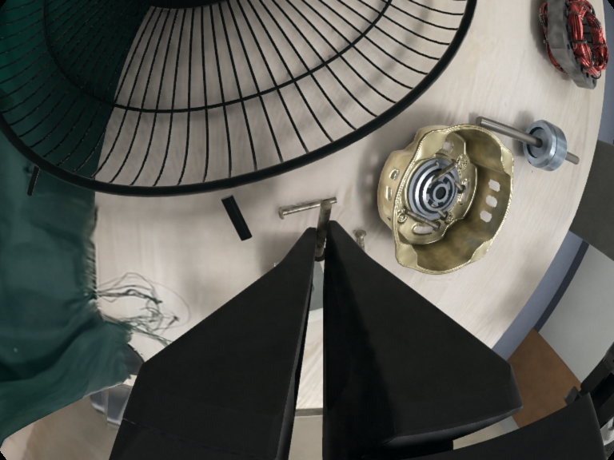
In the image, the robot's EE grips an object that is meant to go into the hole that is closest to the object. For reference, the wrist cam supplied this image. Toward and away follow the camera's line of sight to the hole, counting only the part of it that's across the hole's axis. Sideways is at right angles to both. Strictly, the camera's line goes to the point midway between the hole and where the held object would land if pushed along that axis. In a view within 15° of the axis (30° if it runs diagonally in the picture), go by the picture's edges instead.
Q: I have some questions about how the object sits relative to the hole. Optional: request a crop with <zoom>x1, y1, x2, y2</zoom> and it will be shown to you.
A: <zoom>280, 190, 400, 310</zoom>
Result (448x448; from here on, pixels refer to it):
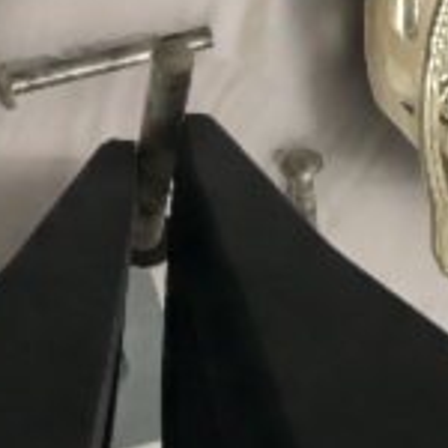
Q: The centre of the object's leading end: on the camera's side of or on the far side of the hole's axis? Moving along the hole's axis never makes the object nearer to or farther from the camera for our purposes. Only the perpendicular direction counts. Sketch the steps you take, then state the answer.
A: Leading end at (141, 247), hole at (90, 367)
Gap along the axis ≈ 31.9 mm
Pushed straight in, it lands at (91, 346)
Its miss has a component of 19.0 px away from the camera
Scale that way ≈ 6.7 px/mm
Offset = 19.0 / 6.7 = 2.8 mm
So: far side
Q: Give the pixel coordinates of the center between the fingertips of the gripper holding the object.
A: (153, 179)
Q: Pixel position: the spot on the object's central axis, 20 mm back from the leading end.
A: (158, 142)
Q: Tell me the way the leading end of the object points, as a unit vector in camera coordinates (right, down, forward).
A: [-0.05, 0.57, 0.82]
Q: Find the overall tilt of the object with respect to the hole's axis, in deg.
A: 8
